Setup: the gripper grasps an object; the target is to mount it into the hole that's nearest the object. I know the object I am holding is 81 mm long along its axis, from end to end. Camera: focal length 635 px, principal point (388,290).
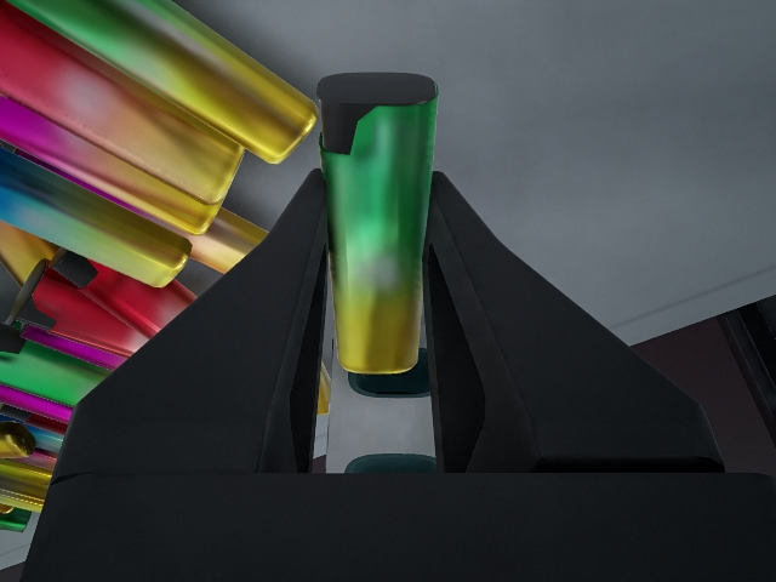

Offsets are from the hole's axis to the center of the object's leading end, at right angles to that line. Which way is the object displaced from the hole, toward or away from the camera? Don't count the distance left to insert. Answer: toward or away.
toward
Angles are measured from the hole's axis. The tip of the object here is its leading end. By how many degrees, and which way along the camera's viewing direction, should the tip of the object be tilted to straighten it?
12° away from the camera
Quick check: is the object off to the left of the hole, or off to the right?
It's off to the left.
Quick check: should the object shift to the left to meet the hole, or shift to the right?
It should shift to the right.
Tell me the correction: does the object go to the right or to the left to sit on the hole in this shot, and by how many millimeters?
To the right, 5 millimeters
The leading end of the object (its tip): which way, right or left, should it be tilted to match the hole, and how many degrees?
Left, 2°
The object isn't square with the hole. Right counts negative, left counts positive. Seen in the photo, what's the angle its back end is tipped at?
2°
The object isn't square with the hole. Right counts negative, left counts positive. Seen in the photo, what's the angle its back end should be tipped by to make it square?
-2°
